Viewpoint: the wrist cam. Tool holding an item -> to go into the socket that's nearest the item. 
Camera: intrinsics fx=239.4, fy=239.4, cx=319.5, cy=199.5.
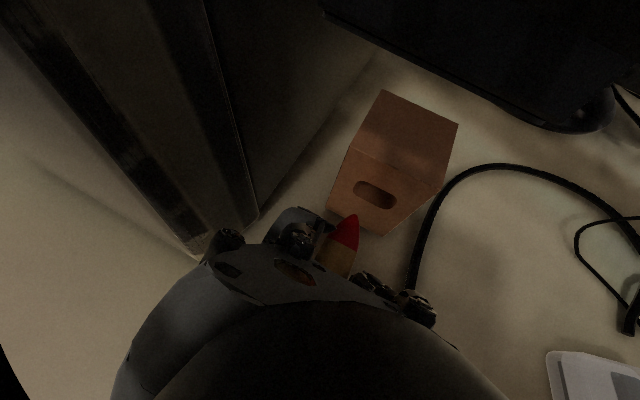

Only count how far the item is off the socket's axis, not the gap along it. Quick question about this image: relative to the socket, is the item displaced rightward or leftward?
It's displaced leftward.
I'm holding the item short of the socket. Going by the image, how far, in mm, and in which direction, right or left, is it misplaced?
6.3 mm, left
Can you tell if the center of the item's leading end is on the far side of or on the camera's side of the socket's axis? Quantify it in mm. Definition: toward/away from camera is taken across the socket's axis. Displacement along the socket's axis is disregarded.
12.9 mm to the far side
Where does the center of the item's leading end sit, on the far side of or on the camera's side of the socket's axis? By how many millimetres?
12.9 mm to the far side
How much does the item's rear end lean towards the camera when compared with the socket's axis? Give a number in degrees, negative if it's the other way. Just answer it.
-6
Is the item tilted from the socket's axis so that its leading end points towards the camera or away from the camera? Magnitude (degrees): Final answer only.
6° towards
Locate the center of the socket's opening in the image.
(374, 195)
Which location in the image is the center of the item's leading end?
(355, 214)
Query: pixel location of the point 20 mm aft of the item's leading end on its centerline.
(343, 239)
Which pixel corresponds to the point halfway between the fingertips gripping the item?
(327, 270)
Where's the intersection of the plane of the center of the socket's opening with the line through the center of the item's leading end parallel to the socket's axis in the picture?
(361, 201)
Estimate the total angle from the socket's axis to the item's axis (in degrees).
6
